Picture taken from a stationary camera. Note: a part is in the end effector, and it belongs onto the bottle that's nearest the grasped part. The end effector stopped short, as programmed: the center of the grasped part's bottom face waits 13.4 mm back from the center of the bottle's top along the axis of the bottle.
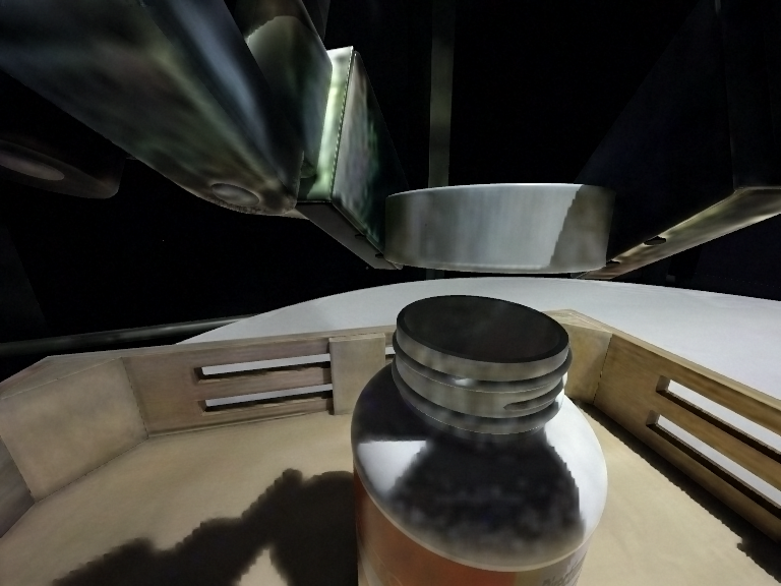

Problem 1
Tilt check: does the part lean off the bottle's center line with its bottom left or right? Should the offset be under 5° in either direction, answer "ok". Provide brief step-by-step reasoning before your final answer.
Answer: Bottom at (482, 258)
10 mm back along its center line: (486, 206)
If it were straight, that would be at (487, 206)
The difference has a component of 1.6 px left
At about 5.46 px/mm, that's 1.6 / 5.46 = 0.3 mm
Its tail end leans asin(0.3 / 10) = 2° that way, so its bottom points right
So: ok
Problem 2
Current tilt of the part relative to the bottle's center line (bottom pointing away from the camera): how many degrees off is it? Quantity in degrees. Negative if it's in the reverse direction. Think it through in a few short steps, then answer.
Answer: If it were straight, the part would be seen about 80° from end-on
It's seen about 84° from end-on
Its tail end leans 84 - 80 = 4° away from the camera, so its bottom points toward the camera
So: -4
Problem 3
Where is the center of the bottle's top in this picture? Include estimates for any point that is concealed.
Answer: (476, 319)
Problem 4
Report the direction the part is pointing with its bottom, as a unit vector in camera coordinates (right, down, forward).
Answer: [0.00, 0.97, 0.22]
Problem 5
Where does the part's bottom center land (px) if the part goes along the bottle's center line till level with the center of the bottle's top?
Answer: (475, 319)
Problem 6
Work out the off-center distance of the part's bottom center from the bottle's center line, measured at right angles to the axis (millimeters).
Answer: 0.2 mm
